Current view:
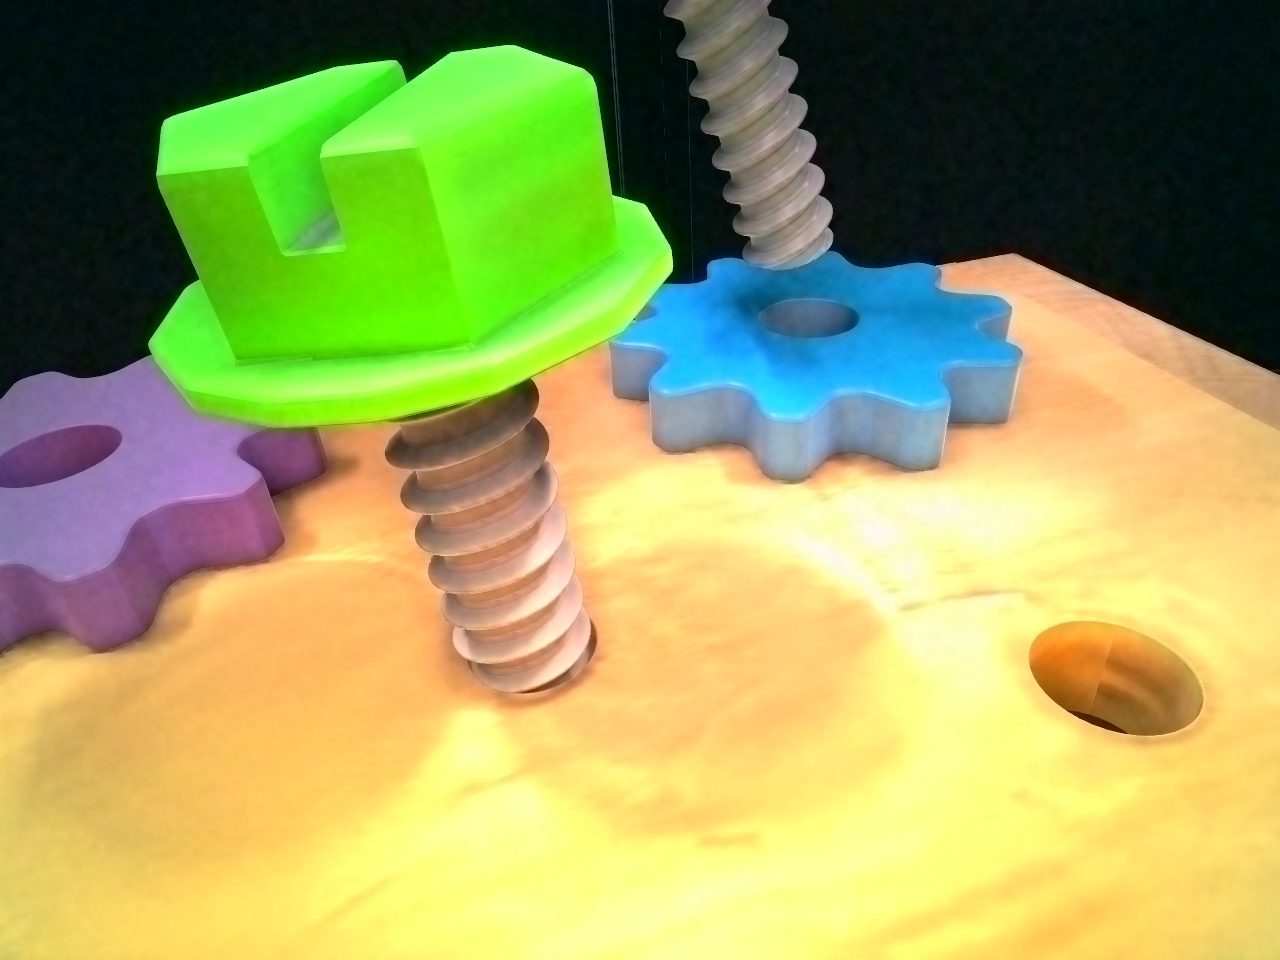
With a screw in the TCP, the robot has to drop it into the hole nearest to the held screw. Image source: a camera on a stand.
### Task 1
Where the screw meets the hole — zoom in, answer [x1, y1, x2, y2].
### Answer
[480, 0, 1050, 570]
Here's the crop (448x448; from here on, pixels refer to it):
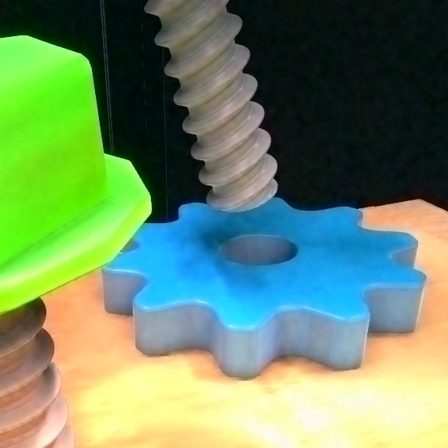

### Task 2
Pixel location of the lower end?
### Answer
x=242, y=198

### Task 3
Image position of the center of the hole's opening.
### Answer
x=257, y=248

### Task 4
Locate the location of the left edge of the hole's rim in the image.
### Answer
x=218, y=248

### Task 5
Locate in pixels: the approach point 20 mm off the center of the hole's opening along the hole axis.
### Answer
x=263, y=126

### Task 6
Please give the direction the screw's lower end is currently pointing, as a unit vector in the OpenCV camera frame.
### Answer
[0.35, 0.73, 0.58]

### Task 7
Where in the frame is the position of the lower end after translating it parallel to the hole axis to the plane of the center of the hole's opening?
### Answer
x=240, y=266

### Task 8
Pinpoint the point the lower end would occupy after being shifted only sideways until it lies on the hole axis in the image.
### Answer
x=260, y=183

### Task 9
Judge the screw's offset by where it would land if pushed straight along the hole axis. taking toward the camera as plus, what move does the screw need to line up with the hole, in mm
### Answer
-7.4 mm

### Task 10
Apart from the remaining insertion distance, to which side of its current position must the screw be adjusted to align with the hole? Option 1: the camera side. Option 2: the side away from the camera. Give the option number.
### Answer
2

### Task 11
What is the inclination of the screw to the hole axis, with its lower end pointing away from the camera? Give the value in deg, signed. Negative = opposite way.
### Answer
8

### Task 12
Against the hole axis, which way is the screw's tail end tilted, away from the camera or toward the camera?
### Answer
Toward

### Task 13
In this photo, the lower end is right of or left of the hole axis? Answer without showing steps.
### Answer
Left

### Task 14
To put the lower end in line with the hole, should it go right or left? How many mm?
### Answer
2.7 mm right
